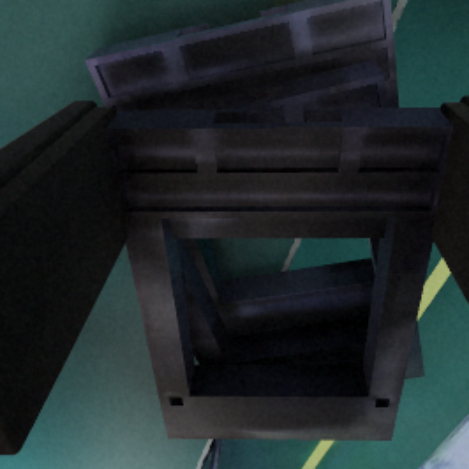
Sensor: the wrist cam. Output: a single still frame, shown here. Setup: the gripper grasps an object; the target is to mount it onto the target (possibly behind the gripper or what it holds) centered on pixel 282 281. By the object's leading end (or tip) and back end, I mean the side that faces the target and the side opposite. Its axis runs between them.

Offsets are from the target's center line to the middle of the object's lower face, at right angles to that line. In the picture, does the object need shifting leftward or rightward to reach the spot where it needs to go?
It needs shifting rightward.
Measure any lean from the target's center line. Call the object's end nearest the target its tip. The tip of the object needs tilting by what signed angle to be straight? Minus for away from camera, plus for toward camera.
+2°
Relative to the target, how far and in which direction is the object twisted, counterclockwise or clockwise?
It's twisted 14° clockwise.
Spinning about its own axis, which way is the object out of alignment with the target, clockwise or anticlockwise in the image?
It's out clockwise.
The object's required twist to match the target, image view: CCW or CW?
CCW
